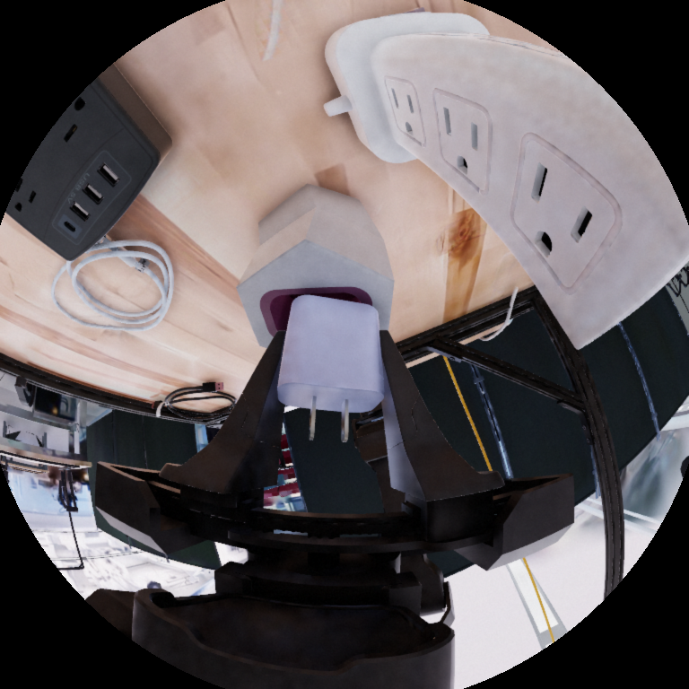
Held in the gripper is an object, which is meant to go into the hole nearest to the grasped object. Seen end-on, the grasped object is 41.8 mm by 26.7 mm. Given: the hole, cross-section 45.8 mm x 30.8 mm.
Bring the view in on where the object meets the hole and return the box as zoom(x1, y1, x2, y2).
zoom(210, 280, 450, 520)
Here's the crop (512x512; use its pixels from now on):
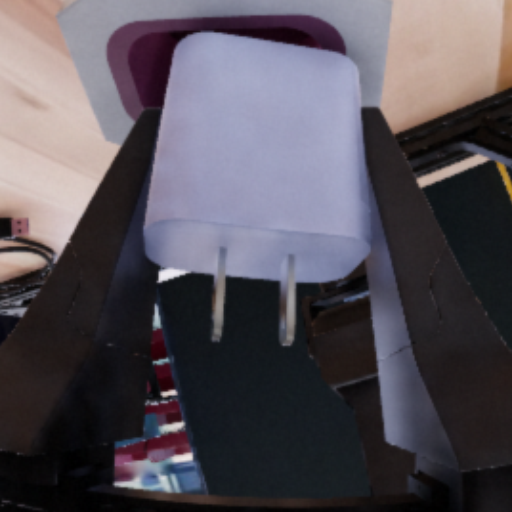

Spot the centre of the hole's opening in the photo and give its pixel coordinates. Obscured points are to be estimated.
[226, 80]

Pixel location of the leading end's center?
[262, 80]

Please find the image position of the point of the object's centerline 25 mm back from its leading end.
[258, 174]

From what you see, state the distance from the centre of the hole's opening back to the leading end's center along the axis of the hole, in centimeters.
0.21 cm

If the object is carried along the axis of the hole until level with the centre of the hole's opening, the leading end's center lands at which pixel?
[263, 73]

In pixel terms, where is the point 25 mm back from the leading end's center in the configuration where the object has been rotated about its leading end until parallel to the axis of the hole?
[257, 166]

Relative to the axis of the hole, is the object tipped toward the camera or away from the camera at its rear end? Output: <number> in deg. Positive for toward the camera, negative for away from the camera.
-7

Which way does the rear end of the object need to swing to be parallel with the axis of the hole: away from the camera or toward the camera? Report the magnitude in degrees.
Toward, 7°

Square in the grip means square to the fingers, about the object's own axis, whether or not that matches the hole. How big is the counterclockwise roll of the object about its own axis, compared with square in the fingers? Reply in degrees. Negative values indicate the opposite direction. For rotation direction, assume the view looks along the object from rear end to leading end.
-13

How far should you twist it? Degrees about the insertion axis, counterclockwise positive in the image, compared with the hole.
+15

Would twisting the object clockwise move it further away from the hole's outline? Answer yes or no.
Yes

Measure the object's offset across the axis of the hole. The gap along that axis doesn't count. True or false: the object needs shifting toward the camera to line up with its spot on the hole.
False

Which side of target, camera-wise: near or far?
Near.

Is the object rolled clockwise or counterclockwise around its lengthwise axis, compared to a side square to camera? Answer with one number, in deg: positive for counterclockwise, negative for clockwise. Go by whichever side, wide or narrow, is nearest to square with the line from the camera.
-9
